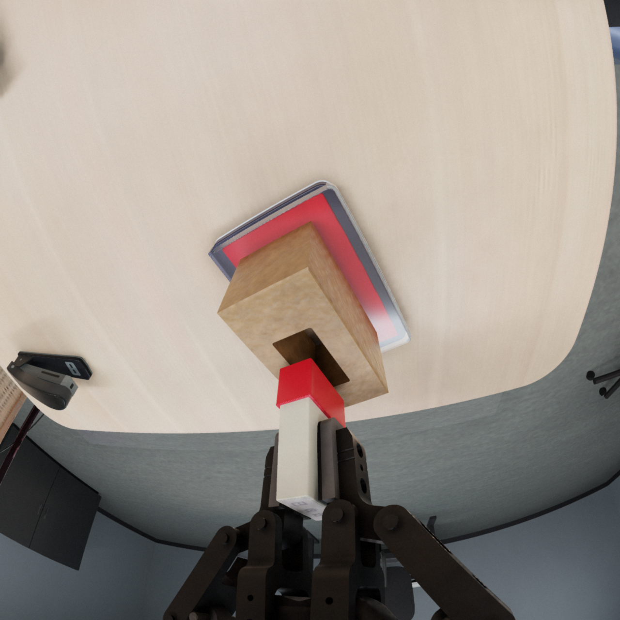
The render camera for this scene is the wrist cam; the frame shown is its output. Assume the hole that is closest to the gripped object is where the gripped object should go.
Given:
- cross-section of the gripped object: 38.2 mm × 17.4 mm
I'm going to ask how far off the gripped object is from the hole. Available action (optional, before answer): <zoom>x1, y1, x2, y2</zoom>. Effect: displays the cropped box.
<zoom>200, 290, 470, 560</zoom>
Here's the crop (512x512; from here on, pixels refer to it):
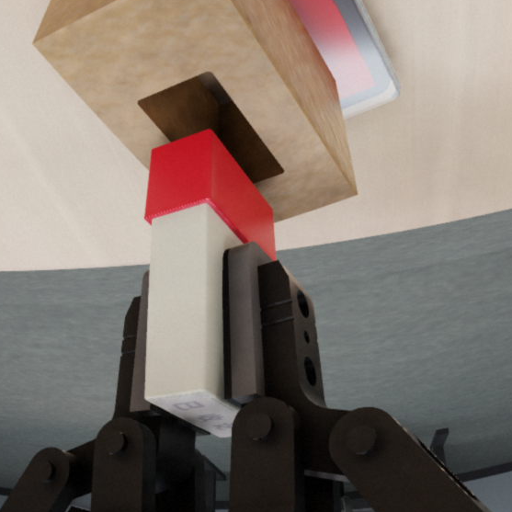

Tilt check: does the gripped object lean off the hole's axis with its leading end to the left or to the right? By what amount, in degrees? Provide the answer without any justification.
1 degree left

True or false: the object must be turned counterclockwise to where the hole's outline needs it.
True

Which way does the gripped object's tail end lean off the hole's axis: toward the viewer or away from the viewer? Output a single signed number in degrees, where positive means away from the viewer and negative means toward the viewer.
0

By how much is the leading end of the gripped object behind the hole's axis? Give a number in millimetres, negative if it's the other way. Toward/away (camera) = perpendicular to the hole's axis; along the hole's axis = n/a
10.4

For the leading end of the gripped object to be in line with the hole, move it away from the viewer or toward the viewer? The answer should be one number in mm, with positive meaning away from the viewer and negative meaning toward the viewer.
-10.4

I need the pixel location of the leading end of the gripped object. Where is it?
x=215, y=181

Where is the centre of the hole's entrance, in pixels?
x=214, y=139

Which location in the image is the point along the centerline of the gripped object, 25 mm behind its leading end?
x=214, y=260

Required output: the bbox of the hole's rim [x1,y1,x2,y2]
[135, 70, 285, 195]

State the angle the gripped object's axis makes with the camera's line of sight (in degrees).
51

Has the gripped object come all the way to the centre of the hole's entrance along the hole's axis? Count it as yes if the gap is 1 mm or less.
no

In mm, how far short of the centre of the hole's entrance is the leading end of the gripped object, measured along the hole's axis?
5.8 mm

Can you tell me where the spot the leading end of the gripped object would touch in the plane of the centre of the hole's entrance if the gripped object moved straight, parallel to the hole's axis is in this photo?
x=215, y=165

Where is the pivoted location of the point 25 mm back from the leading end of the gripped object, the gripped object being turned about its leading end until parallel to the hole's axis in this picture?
x=213, y=260
